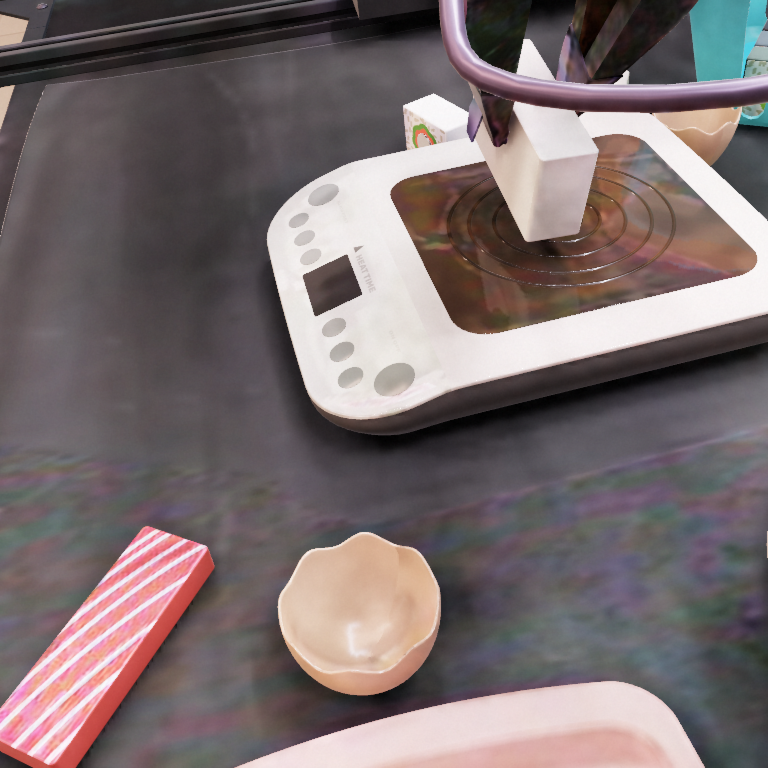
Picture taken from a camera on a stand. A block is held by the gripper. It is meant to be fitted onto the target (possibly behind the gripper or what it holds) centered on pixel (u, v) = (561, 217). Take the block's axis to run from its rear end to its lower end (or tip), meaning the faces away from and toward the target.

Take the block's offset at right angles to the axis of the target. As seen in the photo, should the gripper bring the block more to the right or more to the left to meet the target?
It should bring it more to the right.
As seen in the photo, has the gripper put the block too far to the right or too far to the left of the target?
It has put it too far to the left.
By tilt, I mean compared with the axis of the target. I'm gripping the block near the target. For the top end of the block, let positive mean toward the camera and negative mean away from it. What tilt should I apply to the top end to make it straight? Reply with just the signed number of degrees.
-9
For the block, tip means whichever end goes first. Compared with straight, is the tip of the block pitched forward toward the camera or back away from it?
The tip is pitched back away from the camera.
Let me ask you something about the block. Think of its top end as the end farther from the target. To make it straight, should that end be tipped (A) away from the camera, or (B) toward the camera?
A
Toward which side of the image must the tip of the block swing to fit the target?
Right
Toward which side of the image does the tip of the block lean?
Left
